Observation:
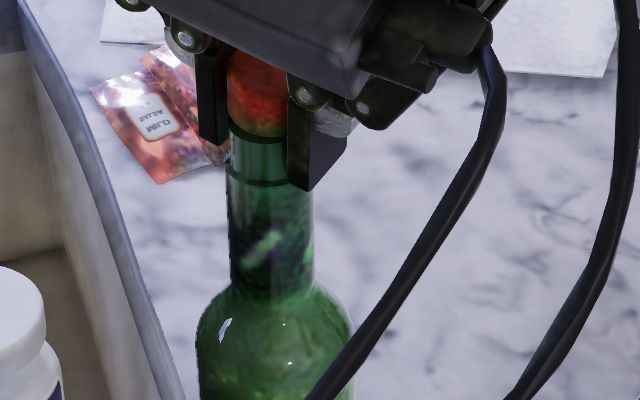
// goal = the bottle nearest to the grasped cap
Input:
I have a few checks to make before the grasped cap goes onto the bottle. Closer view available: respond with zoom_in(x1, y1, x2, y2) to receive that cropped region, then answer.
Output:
zoom_in(190, 10, 360, 180)
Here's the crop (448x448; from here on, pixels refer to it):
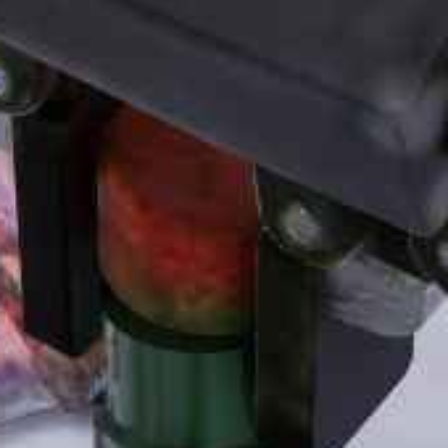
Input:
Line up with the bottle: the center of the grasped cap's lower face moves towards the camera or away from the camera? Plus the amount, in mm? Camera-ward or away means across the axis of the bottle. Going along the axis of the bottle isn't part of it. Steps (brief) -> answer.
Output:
Lower end at (219, 248), bottle at (204, 291)
Gap along the axis ≈ 4.0 mm
Pushed straight on, it lands at (219, 279)
Its miss has a component of 10.8 px away from the camera
Scale that way ≈ 5.37 px/mm
Offset = 10.8 / 5.37 = 2.0 mm
=> 2.0 mm towards
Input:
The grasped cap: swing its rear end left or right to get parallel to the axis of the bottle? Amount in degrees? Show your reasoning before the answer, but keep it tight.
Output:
Lower end at (219, 248)
10 mm back along its center line: (218, 183)
If it were straight, that would be at (216, 171)
The difference has a component of 1.7 px right
At about 9.45 px/mm, that's 1.7 / 9.45 = 0.2 mm
Its rear end leans asin(0.2 / 10) = 1° that way, so its lower end points left
=> 1° left
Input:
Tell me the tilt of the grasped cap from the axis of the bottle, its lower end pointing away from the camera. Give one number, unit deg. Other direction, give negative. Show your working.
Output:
If it were straight, the grasped cap would be seen about 55° from end-on
It's seen about 43° from end-on
Its rear end leans 55 - 43 = 12° towards the camera, so its lower end points away from the camera
=> +12
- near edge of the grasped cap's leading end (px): (221, 338)
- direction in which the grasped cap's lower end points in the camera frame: [-0.01, 0.66, 0.75]
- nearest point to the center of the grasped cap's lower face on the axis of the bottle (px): (203, 260)
